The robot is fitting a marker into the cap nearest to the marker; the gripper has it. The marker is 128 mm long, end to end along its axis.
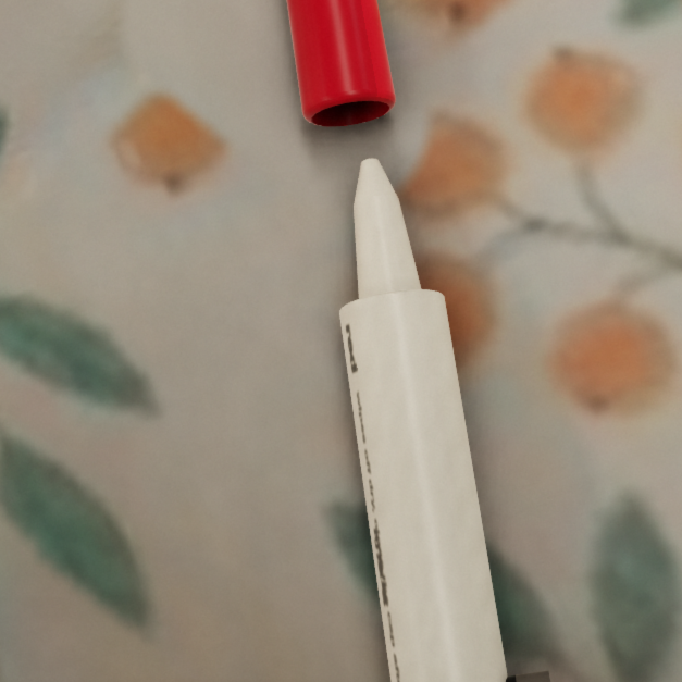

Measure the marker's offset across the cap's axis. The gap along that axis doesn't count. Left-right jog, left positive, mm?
2 mm
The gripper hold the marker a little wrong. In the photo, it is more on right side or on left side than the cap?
Right side
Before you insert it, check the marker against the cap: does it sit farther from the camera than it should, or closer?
Farther
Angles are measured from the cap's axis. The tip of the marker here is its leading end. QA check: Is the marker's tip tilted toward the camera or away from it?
The tip is tilted 8° away from the camera.
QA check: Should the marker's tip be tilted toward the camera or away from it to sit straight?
The tip should be tilted 8° toward the camera.
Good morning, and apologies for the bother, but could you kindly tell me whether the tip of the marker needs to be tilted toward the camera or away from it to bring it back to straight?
Toward
